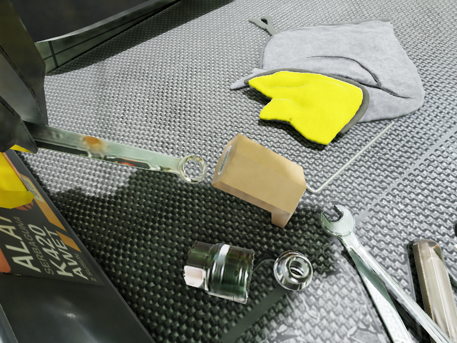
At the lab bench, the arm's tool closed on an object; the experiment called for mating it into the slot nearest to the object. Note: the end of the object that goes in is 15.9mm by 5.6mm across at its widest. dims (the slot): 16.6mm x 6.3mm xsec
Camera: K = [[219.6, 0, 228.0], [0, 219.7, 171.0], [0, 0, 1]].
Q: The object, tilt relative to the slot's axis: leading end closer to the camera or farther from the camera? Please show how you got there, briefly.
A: If it were straight, the object would be seen about 80° from end-on
It's seen about 71° from end-on
Its tail end leans 80 - 71 = 9° closer to the camera, so its leading end points farther from the camera
So: Farther
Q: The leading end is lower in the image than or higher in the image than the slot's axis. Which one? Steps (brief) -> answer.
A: Leading end at (206, 172), slot at (224, 159)
Gap along the axis ≈ 6.2 mm
Pushed straight in, it lands at (215, 176)
Its miss has a component of 19.1 px down in the image
Scale that way ≈ 1.76 px/mm
Offset = 19.1 / 1.76 = 10.9 mm
So: Lower
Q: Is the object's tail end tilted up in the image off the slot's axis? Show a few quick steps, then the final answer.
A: Leading end at (206, 172)
50 mm back along its center line: (107, 148)
If it were straight, that would be at (117, 131)
The difference has a component of 17.7 px down in the image
At about 2.06 px/mm, that's 17.7 / 2.06 = 8.6 mm
Its tail end leans asin(8.6 / 50) = 10° that way, so its leading end points up in the image
So: No
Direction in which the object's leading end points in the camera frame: [0.88, 0.23, 0.42]
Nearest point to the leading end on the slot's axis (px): (214, 155)
